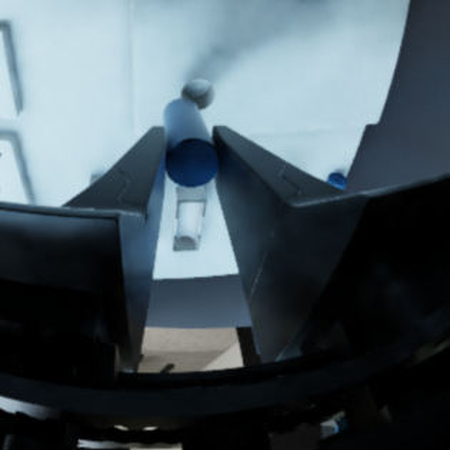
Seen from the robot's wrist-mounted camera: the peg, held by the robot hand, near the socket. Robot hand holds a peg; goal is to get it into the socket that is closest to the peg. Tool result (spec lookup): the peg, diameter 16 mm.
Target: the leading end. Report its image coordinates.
x=181, y=116
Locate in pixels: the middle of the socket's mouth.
x=198, y=95
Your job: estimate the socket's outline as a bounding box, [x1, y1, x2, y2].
[181, 79, 215, 110]
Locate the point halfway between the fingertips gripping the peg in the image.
x=183, y=140
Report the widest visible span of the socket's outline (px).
34
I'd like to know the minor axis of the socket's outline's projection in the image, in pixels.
30
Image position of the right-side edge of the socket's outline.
x=215, y=90
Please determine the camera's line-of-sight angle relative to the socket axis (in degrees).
29
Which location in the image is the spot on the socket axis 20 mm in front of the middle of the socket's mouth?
x=204, y=116
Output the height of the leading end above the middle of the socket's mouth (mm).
19.4
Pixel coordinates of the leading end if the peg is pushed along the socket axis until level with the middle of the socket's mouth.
x=177, y=94
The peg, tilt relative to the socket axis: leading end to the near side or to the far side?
far side
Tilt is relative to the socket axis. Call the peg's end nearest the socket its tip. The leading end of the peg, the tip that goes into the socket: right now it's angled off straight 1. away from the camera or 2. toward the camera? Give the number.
1
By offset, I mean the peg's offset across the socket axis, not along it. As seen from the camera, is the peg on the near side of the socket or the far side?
near
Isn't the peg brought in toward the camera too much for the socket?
Yes
